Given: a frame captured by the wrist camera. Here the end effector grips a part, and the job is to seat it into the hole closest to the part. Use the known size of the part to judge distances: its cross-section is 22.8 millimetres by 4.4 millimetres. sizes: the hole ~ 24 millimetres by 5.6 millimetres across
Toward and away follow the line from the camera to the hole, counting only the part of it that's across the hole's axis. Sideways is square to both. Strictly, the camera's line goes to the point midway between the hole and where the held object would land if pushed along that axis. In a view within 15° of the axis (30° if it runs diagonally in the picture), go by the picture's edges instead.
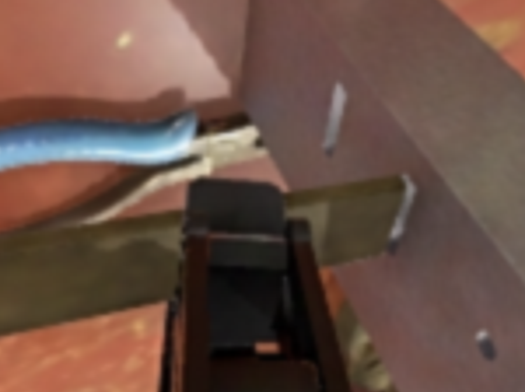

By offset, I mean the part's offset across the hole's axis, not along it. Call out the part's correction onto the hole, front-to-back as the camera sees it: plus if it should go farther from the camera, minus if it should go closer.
+3 mm
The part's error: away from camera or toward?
Toward the camera.
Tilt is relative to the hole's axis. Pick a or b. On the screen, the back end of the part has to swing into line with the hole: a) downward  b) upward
a
